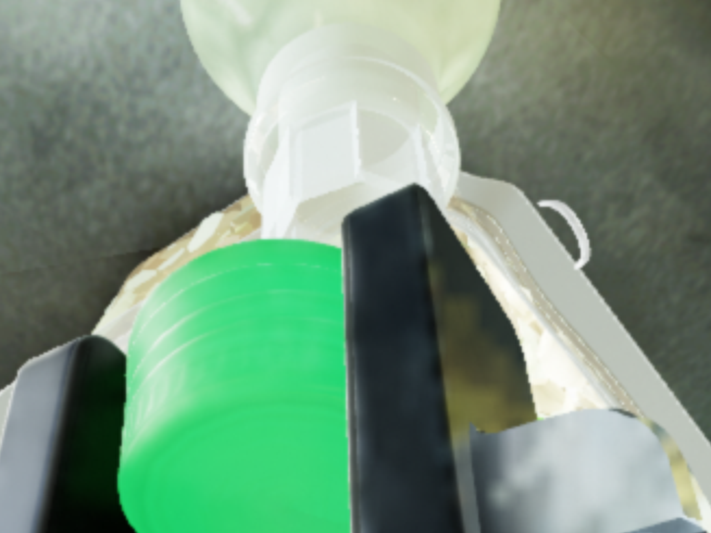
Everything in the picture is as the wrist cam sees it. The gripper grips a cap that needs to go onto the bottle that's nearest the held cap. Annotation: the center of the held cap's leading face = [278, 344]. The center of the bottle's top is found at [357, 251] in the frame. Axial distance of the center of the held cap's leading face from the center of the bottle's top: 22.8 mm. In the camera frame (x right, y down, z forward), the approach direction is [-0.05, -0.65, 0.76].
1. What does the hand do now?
Shift the cap 7.7 mm right and 6.6 mm away from the camera. Then push it straight on.
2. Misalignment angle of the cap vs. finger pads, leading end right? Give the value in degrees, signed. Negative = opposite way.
-1
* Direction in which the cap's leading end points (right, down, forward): [-0.08, -0.67, 0.74]
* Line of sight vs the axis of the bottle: 36°
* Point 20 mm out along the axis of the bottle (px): [365, 377]
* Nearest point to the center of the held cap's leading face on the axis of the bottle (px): [367, 398]
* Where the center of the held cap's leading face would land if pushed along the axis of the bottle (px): [282, 199]
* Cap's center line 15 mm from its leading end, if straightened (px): [276, 468]
